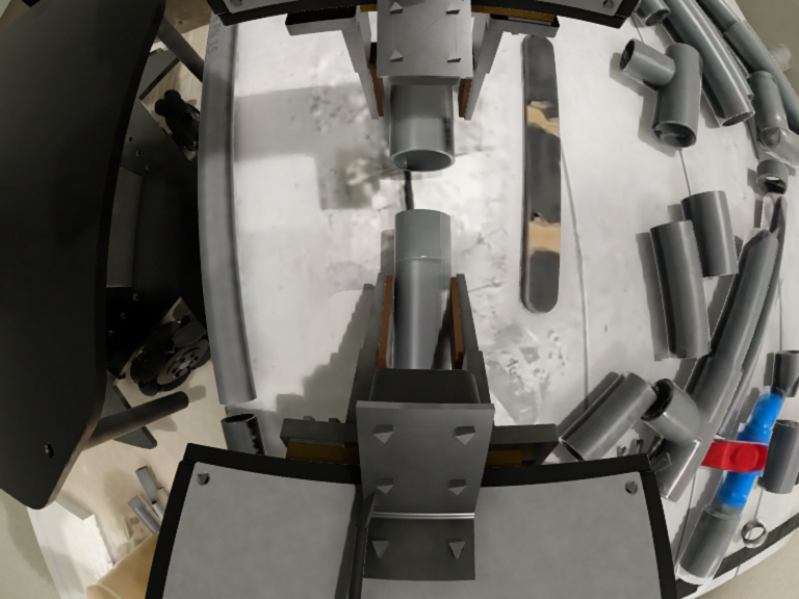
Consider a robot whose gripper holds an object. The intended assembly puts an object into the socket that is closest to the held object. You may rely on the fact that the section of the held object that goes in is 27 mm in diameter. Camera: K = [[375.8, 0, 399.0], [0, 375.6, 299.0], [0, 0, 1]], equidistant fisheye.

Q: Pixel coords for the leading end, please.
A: (422, 217)

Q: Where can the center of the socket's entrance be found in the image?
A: (422, 160)

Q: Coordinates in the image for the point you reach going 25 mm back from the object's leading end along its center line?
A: (421, 269)

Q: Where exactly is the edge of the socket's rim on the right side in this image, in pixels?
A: (451, 160)

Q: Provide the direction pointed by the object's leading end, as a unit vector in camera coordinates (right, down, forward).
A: [0.03, -1.00, 0.09]

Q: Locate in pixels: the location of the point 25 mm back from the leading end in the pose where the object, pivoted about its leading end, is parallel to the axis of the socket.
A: (422, 269)

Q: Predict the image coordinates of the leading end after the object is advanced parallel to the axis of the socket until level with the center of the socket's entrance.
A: (422, 159)

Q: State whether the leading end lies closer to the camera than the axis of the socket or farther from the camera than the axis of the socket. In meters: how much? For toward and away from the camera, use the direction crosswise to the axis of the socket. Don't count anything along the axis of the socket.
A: 0.0017 m closer

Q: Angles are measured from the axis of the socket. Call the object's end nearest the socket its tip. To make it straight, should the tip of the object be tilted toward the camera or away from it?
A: The tip should be tilted 5° toward the camera.

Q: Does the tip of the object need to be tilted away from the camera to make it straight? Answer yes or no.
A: no
